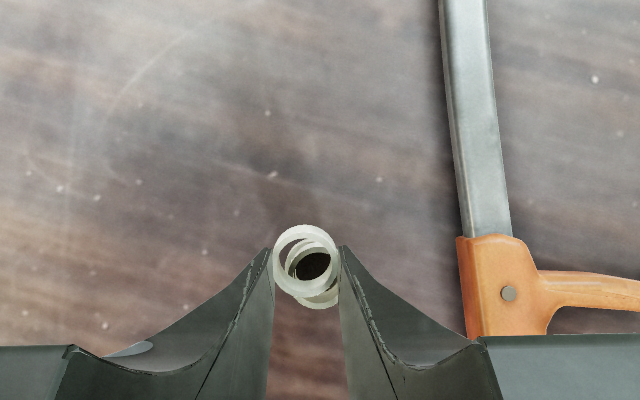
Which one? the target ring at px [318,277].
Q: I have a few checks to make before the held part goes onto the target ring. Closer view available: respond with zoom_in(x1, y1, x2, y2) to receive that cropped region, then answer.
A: zoom_in(250, 200, 410, 360)
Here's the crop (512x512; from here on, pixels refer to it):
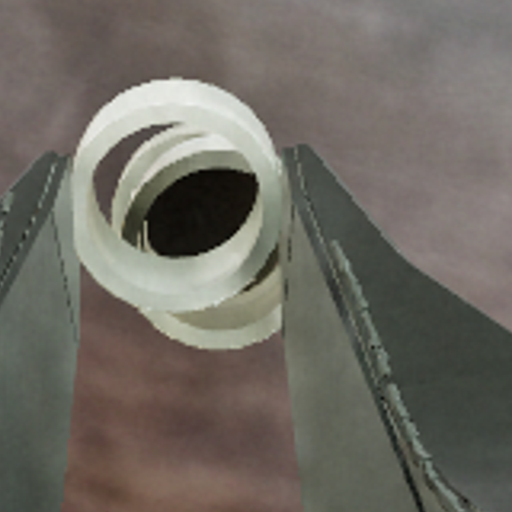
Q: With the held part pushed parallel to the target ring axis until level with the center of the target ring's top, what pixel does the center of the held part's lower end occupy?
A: (176, 176)
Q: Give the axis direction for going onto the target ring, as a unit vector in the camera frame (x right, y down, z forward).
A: [-0.03, 0.01, 1.00]
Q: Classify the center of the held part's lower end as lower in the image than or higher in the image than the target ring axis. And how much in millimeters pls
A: 7.7 mm higher
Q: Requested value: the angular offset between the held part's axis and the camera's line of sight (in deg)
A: 16
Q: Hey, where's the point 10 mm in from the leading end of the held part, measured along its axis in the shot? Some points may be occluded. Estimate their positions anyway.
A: (174, 208)
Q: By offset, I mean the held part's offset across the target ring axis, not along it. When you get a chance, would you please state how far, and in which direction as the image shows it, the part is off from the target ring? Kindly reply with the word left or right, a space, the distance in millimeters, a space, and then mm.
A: left 4.5 mm
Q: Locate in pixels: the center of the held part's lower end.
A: (176, 178)
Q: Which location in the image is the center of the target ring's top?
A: (219, 249)
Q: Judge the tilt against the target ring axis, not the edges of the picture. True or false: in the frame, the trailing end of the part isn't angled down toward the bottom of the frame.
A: False
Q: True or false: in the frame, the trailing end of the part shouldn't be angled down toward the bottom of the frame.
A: True
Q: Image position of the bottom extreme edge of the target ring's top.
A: (219, 350)
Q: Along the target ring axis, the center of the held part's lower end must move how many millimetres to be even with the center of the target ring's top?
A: Hard to tell from nearly end-on: about 0 to 7 mm. A side view would settle it.
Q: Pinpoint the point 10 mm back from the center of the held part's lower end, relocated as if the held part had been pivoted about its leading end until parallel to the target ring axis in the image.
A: (175, 190)
